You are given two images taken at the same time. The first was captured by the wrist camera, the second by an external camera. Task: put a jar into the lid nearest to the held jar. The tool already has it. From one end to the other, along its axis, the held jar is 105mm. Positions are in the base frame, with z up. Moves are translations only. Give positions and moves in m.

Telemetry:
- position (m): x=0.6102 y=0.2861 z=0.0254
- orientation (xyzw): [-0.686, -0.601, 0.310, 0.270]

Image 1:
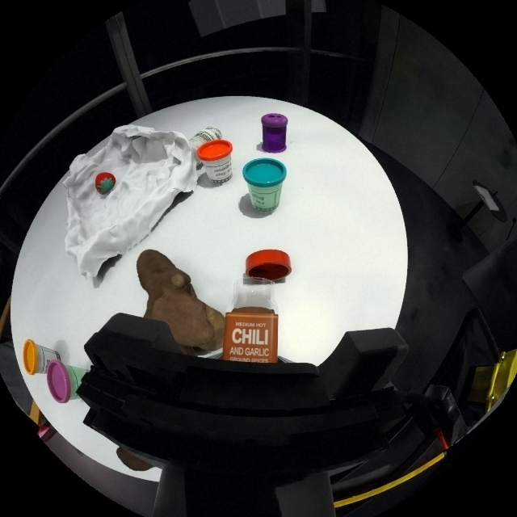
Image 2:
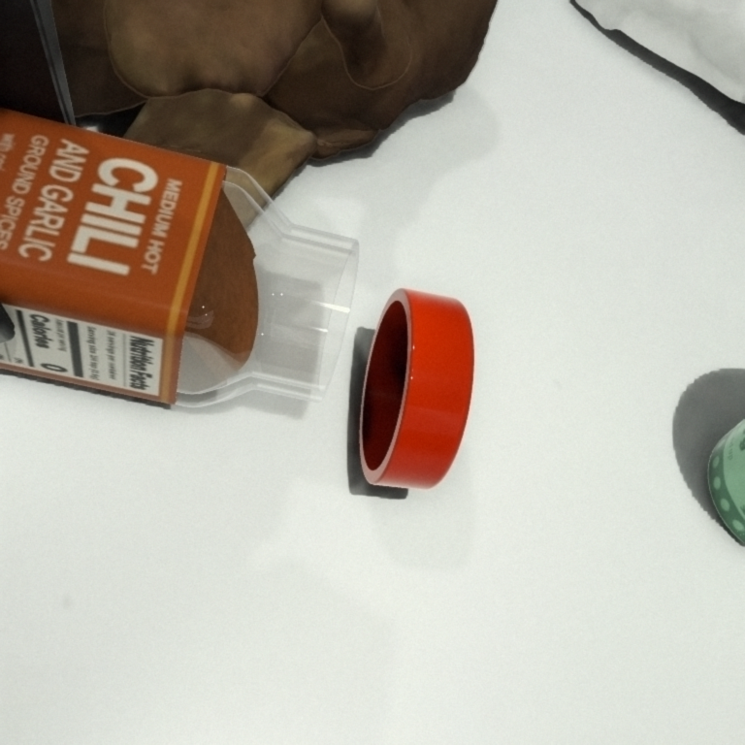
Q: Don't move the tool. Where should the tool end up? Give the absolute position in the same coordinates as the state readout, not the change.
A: x=0.6102 y=0.2861 z=0.0254
